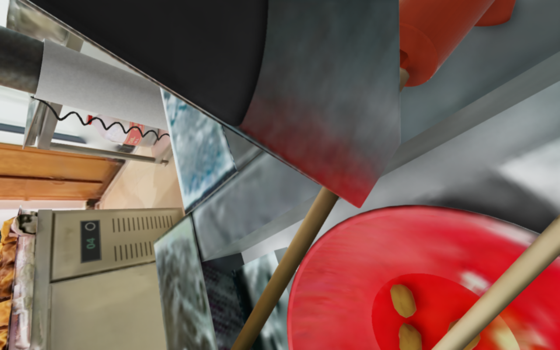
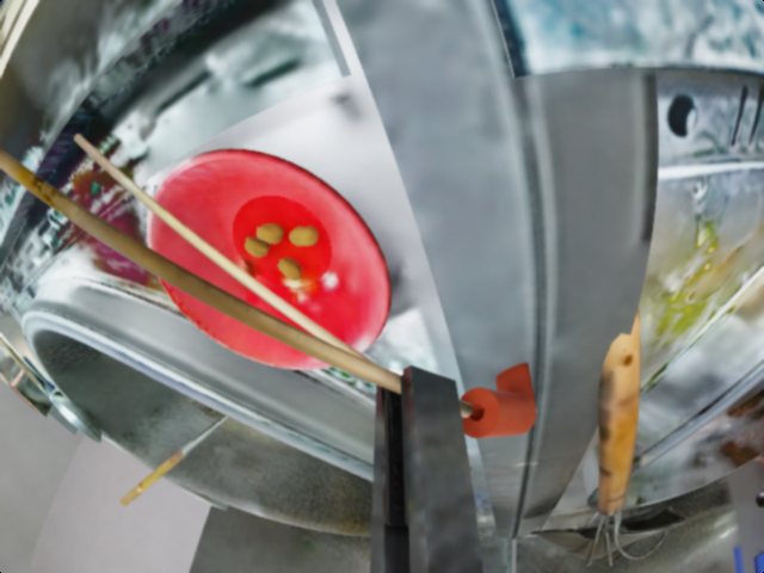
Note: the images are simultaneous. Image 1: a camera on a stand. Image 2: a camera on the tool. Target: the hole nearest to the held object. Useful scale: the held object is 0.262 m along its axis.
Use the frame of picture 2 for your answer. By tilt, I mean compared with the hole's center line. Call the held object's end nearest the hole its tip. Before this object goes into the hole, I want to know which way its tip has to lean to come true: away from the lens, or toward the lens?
Away from the lens
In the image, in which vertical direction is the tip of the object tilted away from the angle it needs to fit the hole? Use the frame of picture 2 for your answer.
Down
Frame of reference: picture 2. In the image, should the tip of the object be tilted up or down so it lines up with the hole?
up
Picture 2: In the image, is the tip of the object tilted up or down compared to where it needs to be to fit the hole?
down
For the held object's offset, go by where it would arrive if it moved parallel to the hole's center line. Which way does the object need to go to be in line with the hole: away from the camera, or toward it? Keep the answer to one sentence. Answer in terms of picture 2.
It needs to go toward the camera.
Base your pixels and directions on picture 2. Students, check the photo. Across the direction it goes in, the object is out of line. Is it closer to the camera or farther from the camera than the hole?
Farther
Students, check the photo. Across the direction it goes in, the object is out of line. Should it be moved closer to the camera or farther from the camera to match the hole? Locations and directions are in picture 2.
Closer
